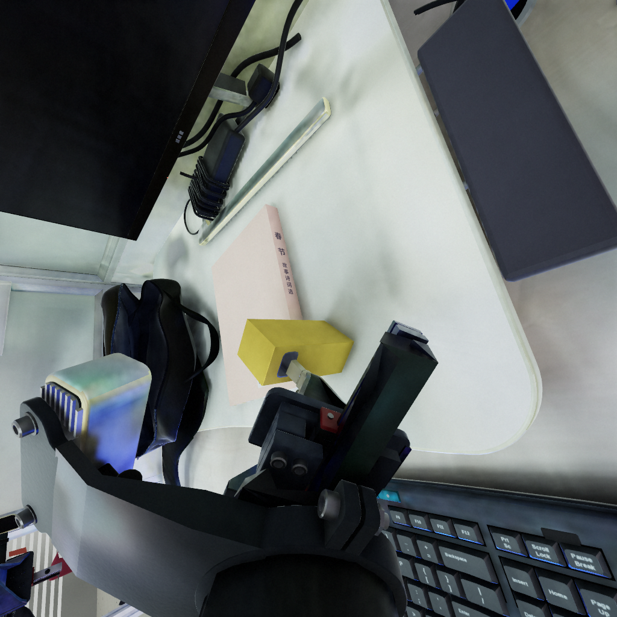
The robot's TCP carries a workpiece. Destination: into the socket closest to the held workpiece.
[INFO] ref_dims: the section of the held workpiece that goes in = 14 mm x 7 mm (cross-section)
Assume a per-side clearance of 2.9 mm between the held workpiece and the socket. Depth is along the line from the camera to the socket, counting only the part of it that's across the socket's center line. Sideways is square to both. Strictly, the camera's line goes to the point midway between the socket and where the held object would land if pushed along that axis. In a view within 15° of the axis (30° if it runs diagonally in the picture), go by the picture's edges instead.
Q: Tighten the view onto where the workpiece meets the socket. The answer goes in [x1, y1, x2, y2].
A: [240, 310, 340, 410]
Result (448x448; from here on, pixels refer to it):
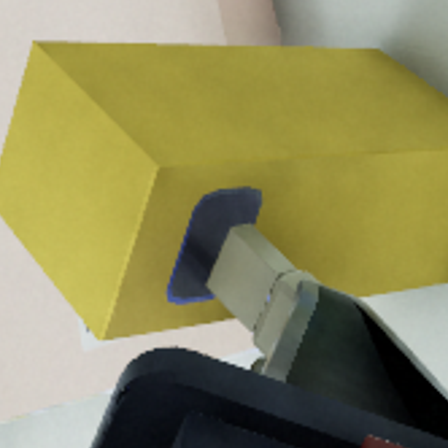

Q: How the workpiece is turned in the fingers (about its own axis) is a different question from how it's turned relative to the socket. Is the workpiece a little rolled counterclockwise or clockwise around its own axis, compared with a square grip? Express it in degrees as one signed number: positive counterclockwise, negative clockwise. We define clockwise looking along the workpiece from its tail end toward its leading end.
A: 1

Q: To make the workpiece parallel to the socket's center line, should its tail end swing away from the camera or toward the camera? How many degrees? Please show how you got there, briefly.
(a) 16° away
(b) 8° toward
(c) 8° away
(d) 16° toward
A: If it were straight, the workpiece would be seen about 52° from end-on
It's seen about 60° from end-on
Its tail end leans 60 - 52 = 8° away from the camera, so its leading end points toward the camera
So: b

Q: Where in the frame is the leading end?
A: (227, 253)

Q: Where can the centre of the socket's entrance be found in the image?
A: (214, 245)

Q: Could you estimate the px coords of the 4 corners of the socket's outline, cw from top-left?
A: (201, 195), (263, 190), (227, 292), (165, 301)

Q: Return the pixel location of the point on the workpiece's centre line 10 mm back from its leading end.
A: (266, 293)

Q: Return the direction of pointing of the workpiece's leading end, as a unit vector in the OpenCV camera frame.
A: [-0.65, -0.50, 0.57]

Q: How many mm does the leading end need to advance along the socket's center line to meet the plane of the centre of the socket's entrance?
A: 2.9 mm

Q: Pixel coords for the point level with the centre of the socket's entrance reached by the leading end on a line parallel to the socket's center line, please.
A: (217, 243)
